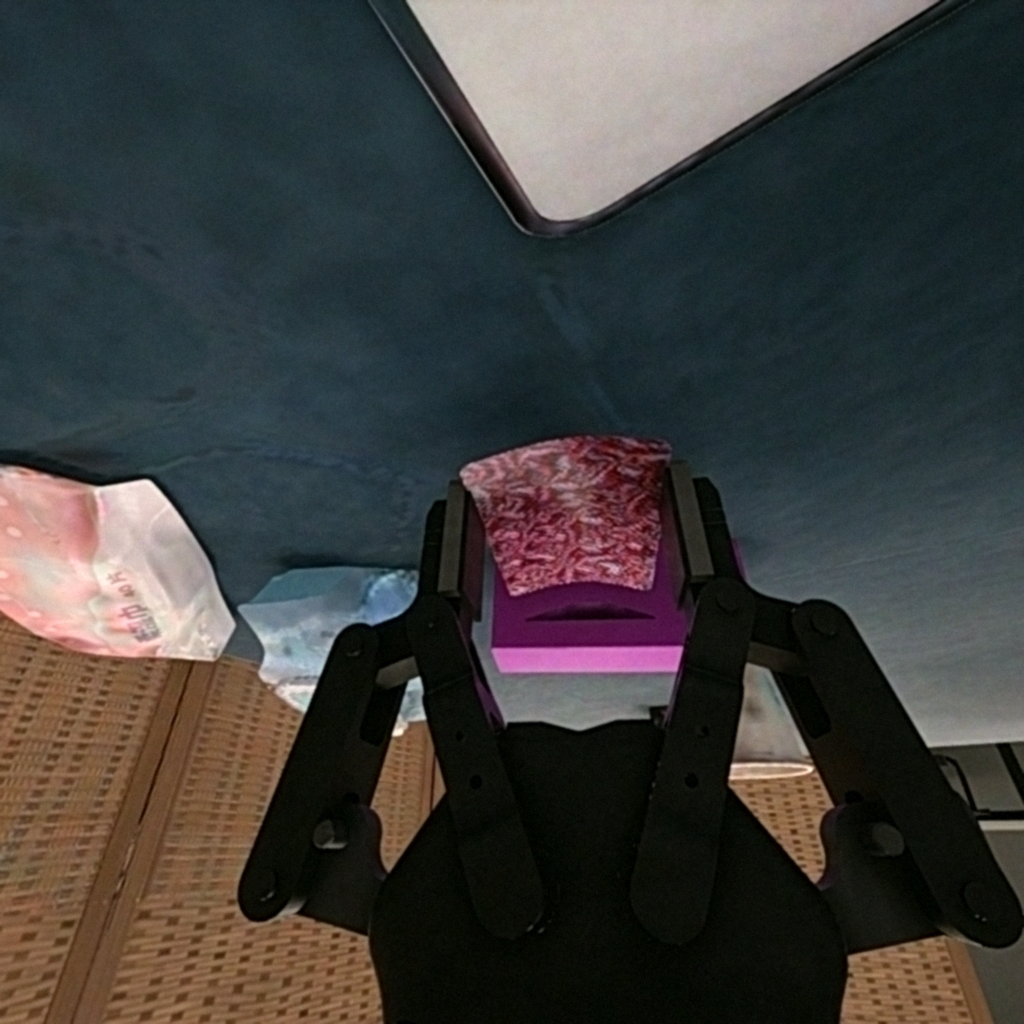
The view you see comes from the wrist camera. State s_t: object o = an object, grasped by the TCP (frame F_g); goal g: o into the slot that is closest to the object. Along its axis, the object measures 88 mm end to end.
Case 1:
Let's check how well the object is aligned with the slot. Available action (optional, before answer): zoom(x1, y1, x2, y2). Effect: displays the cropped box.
zoom(440, 420, 730, 710)
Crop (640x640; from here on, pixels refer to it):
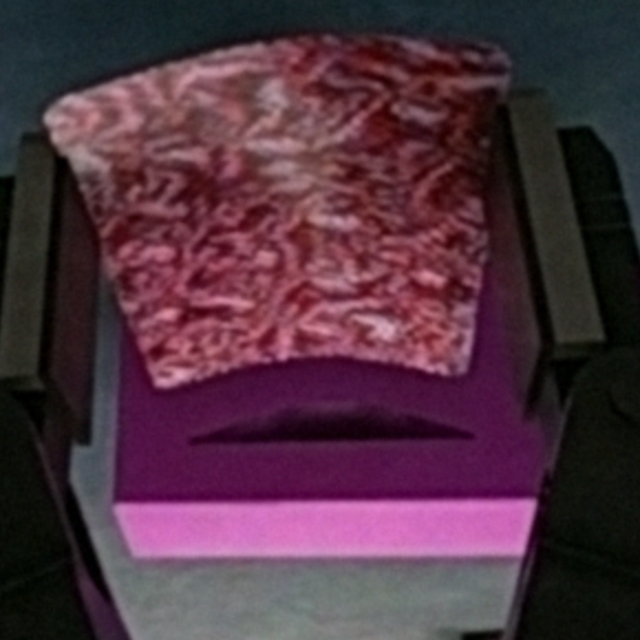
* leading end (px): x=308, y=369
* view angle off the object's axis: 24.7 degrees
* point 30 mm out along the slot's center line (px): x=331, y=359
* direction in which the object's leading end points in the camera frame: [0.16, 0.54, 0.82]
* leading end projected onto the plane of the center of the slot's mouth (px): x=307, y=432
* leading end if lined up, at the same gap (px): x=332, y=357
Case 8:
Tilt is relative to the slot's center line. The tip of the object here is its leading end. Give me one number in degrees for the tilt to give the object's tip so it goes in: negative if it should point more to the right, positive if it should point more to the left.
+3.7°
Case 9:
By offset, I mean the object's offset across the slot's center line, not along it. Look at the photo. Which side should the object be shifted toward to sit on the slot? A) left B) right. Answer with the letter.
B
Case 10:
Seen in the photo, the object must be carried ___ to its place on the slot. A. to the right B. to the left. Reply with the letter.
A
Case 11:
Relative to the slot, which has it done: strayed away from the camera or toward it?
toward
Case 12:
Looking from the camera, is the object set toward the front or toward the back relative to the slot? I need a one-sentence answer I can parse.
It is set toward the front.
